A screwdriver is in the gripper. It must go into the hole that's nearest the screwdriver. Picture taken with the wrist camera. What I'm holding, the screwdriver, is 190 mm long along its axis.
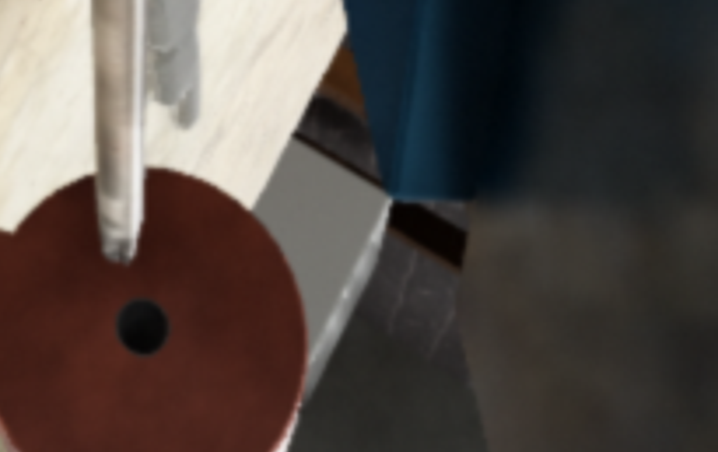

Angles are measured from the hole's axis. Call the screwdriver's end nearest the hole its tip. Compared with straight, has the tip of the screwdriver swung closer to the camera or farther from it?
closer
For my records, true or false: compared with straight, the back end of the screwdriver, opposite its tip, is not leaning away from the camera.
False
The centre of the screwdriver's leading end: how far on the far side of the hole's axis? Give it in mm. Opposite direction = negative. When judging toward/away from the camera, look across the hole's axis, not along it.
5.1
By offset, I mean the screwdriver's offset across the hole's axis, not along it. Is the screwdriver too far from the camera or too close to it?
Too far from the camera, by 5.1 mm.
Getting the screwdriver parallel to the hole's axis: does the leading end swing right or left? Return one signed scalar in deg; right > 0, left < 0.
1
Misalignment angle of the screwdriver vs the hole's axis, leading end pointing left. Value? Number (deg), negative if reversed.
1
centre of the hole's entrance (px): (142, 326)
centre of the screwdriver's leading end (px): (120, 256)
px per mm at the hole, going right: 8.1
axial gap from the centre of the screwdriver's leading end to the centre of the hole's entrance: 10.1 mm
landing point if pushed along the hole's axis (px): (121, 284)
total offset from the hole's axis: 5.6 mm
